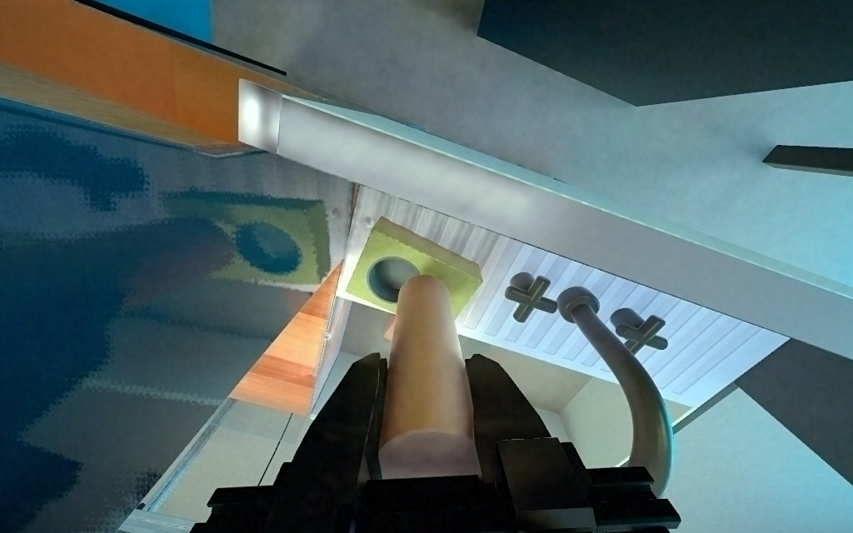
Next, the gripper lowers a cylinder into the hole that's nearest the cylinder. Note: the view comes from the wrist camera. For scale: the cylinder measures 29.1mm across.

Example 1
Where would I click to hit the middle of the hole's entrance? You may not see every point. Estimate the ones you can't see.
(394, 281)

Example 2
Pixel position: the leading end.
(423, 297)

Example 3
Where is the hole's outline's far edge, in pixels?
(390, 302)

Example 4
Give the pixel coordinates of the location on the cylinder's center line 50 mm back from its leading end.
(426, 360)

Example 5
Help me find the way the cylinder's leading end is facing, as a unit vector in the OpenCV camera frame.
[-0.03, -0.40, 0.92]

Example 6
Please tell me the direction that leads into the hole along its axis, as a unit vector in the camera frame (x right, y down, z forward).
[0.05, -0.46, 0.89]

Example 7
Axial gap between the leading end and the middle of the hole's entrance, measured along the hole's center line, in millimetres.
17.9 mm

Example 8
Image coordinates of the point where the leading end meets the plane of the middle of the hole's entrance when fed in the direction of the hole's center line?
(425, 281)

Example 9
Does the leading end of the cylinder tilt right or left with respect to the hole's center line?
left

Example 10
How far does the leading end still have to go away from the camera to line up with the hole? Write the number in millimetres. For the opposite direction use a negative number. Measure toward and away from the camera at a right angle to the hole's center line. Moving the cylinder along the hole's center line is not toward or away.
4.5

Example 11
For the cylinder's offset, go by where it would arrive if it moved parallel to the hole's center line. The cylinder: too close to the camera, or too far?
Too close

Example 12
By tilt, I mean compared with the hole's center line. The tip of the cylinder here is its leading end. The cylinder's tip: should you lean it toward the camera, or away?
toward

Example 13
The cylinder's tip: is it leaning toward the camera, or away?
away
